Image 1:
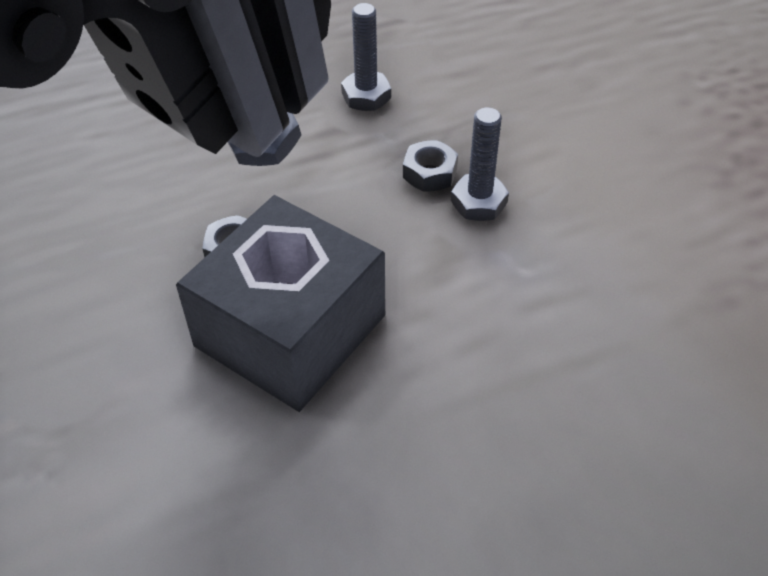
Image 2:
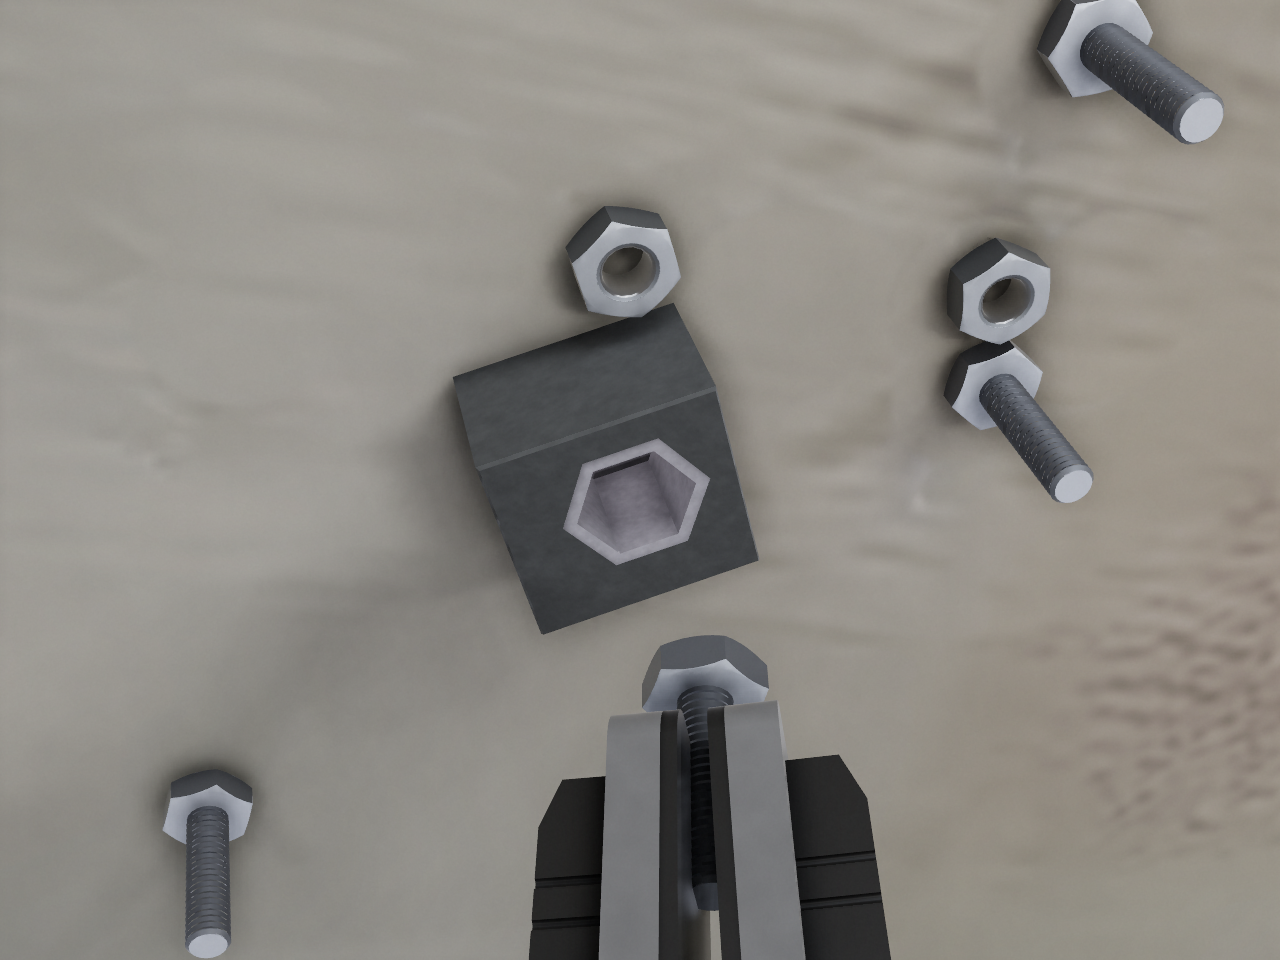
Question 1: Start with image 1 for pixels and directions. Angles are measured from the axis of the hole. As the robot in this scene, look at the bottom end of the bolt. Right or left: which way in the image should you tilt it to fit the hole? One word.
left
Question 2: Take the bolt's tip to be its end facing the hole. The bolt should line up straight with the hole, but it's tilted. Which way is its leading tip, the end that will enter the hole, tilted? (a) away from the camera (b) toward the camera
a
